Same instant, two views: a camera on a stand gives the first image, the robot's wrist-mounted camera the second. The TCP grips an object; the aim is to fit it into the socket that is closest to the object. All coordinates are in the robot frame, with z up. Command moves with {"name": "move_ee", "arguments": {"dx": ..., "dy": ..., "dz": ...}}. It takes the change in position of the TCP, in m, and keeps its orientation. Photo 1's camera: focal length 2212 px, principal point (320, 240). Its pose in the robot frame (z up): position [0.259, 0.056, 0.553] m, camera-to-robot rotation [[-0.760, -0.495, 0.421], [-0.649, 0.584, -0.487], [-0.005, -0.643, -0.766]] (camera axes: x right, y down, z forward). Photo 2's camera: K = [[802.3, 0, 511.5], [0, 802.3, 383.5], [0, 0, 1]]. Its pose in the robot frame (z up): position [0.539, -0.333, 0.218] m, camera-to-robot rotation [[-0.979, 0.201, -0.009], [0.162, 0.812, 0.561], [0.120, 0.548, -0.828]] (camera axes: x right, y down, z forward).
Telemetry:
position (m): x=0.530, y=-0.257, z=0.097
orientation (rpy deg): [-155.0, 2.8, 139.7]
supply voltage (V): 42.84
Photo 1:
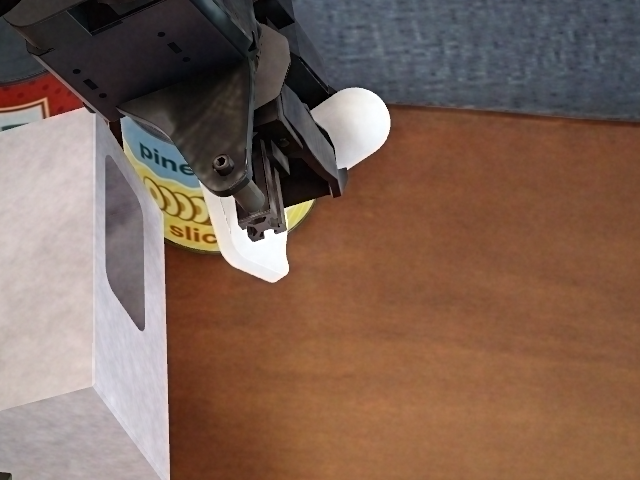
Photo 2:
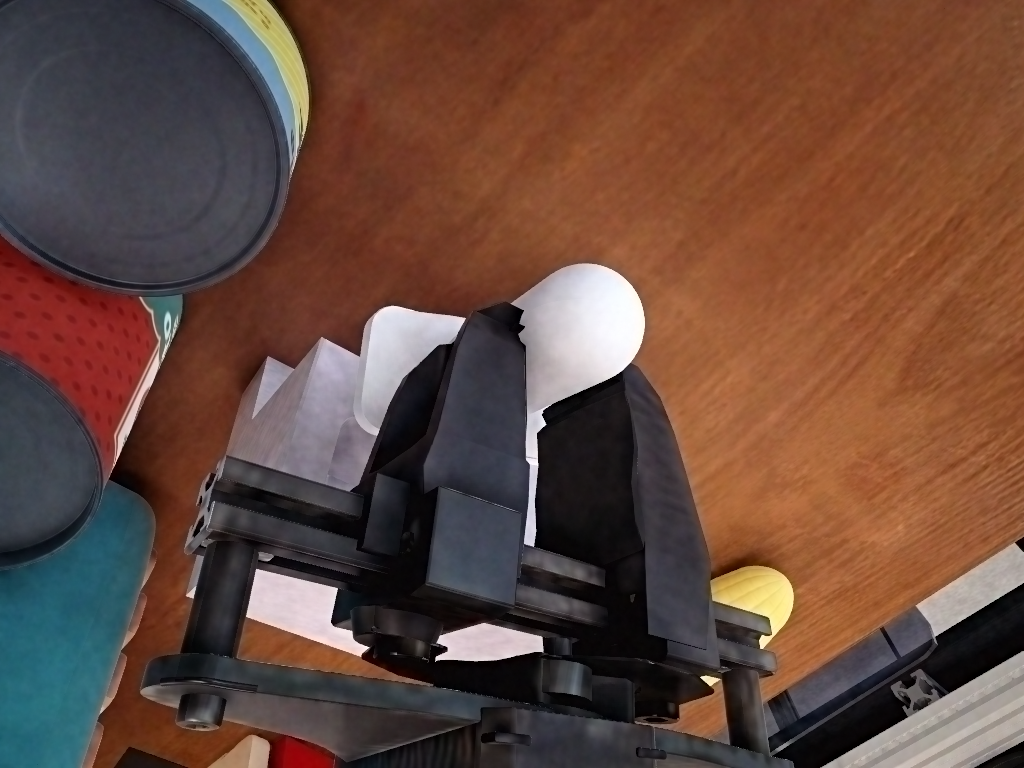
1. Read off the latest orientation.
[-155.0, 2.8, 139.7]

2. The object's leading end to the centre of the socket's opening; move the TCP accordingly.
{"name": "move_ee", "arguments": {"dx": 0.015, "dy": 0.028, "dz": -0.001}}
